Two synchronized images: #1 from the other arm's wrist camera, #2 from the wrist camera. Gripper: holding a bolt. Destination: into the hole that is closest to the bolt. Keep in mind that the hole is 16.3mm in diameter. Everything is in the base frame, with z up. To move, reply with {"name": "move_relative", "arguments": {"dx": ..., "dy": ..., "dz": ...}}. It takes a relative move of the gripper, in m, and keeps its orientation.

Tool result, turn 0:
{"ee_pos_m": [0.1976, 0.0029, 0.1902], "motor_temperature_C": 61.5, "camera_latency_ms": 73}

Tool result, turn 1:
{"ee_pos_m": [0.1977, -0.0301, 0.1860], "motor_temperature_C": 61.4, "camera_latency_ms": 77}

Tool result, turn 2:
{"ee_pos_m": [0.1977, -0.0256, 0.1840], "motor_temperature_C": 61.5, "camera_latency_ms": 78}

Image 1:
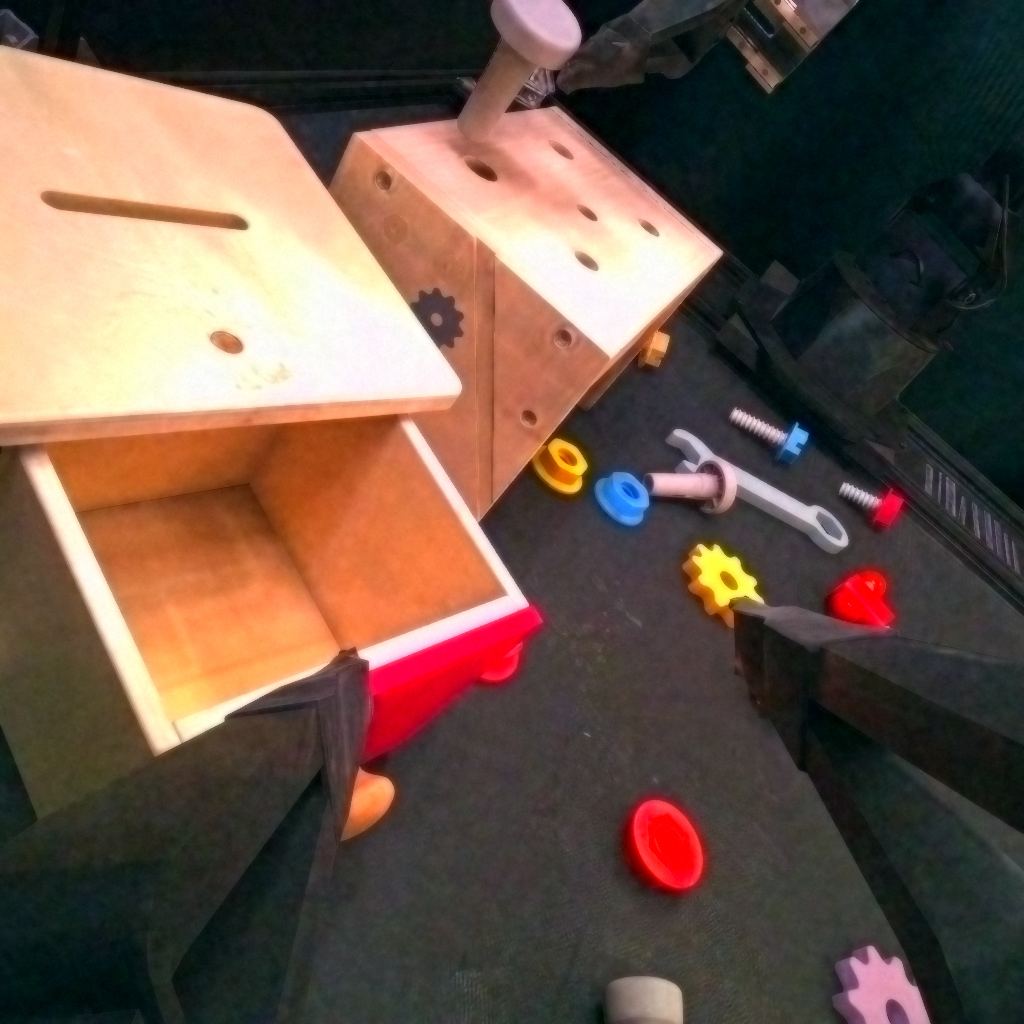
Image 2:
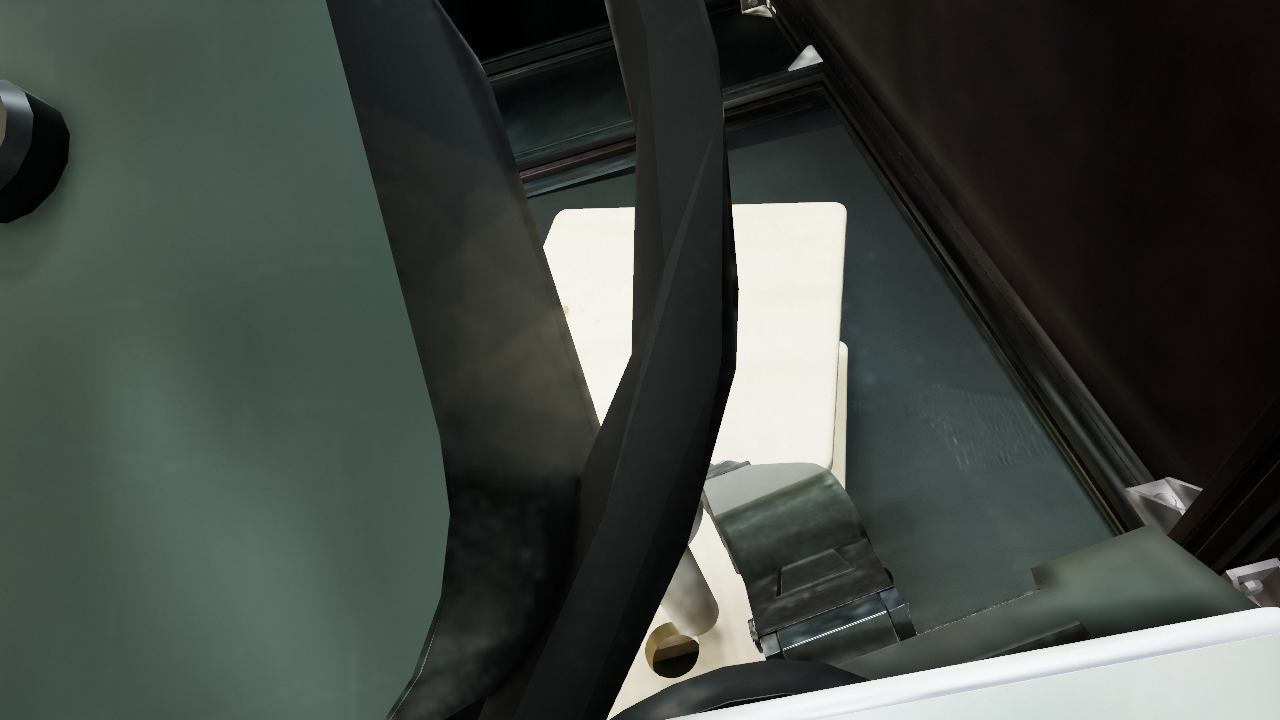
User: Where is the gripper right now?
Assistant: [0.1977, -0.0256, 0.1840]

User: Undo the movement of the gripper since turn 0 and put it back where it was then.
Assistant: {"name": "move_relative", "arguments": {"dx": -0.0001, "dy": 0.0285, "dz": 0.0062}}
